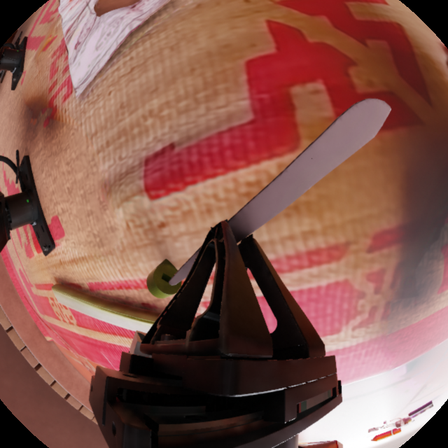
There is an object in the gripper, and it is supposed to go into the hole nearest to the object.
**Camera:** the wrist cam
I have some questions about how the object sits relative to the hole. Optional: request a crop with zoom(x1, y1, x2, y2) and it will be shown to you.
zoom(120, 240, 220, 340)
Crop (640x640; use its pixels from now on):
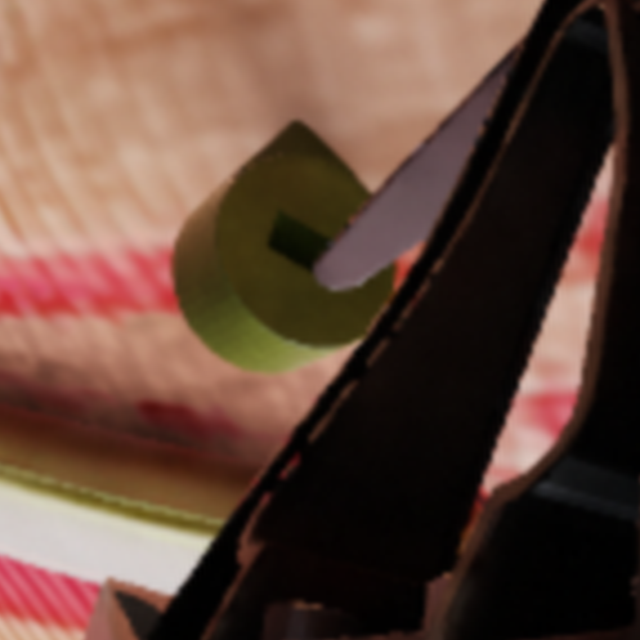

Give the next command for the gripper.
Swing the object's tail end 5° down in the image and 3° closer to the camera, pivoting on its leading end. Roll it 6° clockwise, as seen from its tail end. Shift the object 4.8 mm up in the image and 2.3 mm farther from the camera. Then push it straight in.

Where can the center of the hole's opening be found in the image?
(310, 249)

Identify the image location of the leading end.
(324, 283)

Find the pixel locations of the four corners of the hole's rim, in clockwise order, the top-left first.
(278, 209), (355, 253), (343, 290), (264, 245)

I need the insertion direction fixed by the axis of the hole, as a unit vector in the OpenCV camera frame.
[-0.67, 0.48, 0.57]

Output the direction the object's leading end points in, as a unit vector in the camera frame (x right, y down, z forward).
[-0.64, 0.57, 0.52]

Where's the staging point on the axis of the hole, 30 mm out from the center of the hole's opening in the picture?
(424, 180)

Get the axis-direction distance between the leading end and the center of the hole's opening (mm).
2.1

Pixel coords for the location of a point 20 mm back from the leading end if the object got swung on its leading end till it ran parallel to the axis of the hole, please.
(398, 241)

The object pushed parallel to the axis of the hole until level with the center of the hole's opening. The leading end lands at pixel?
(316, 286)
